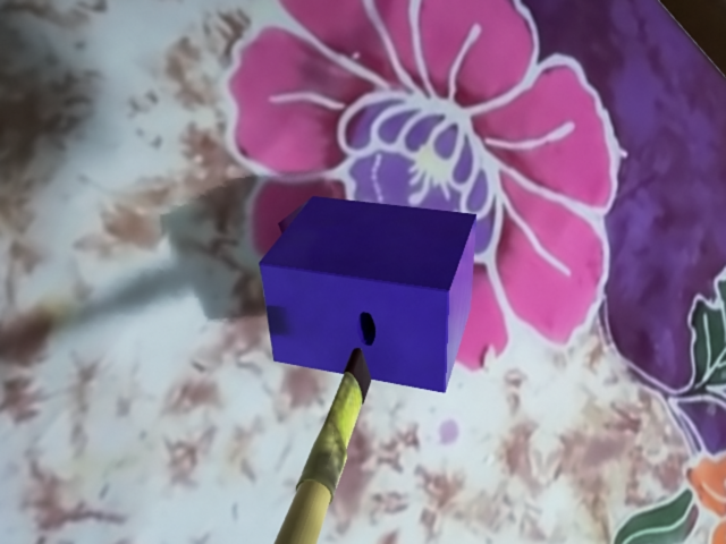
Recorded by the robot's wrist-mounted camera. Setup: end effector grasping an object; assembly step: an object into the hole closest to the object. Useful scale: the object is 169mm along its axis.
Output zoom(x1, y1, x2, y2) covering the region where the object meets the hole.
zoom(260, 260, 480, 480)
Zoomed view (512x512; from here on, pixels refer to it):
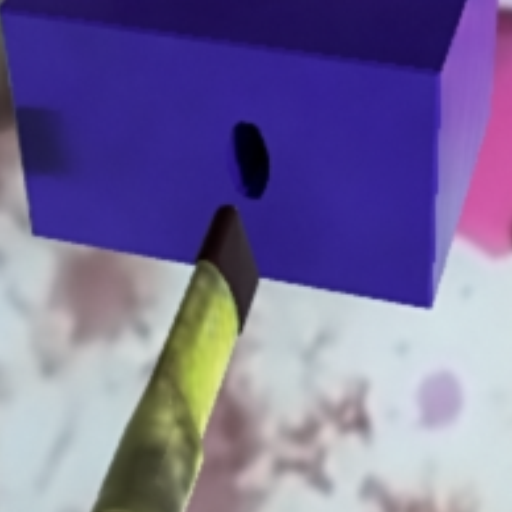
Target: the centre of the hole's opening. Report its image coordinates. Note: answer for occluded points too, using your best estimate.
[247, 160]
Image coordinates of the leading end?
[239, 241]
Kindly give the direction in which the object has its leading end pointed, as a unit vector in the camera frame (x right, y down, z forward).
[0.22, -0.47, 0.86]
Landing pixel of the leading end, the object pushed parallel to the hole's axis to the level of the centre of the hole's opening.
[284, 143]
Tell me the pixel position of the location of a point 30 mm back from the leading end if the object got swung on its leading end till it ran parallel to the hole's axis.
[134, 462]
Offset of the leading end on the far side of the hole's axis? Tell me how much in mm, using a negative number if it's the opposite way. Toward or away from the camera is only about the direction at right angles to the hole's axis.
-5
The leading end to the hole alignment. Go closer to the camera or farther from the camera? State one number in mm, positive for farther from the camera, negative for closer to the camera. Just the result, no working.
+5
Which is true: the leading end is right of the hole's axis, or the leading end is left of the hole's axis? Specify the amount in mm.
Right, 3 mm
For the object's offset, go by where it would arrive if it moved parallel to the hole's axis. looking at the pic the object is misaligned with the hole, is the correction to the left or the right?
to the left
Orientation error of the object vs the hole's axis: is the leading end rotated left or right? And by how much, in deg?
Left, 2.8°
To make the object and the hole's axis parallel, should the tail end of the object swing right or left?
Left
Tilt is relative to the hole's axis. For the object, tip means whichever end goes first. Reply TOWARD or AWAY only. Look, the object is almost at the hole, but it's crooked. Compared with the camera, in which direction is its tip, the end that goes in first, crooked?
AWAY
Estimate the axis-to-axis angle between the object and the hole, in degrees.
7.4°
